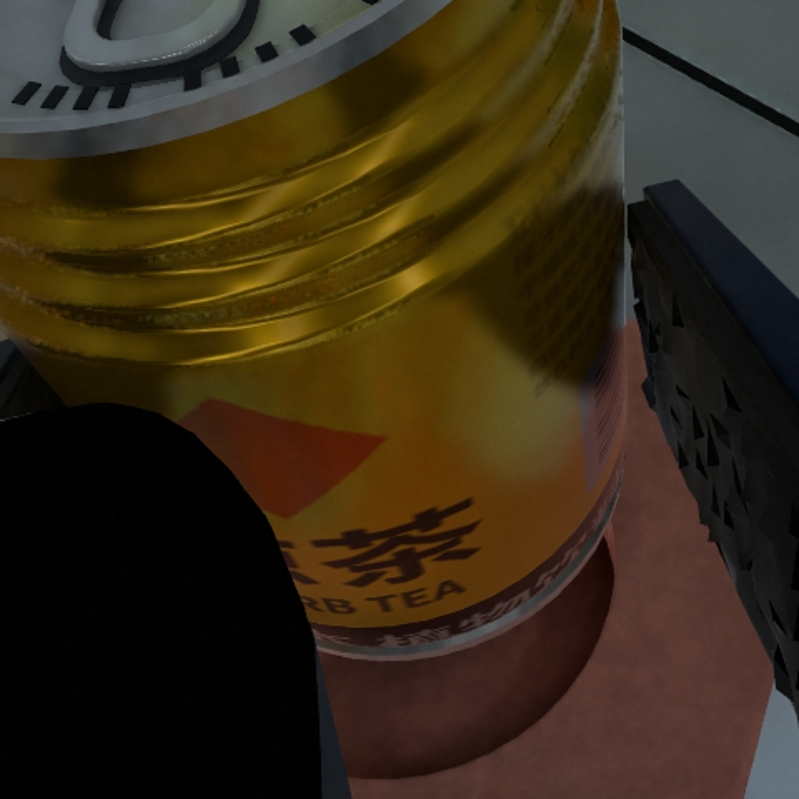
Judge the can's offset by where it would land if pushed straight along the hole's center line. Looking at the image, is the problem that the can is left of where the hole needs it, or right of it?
It's right of it.
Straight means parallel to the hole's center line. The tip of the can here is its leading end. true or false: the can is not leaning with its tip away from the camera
false
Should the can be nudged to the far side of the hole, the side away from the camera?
No
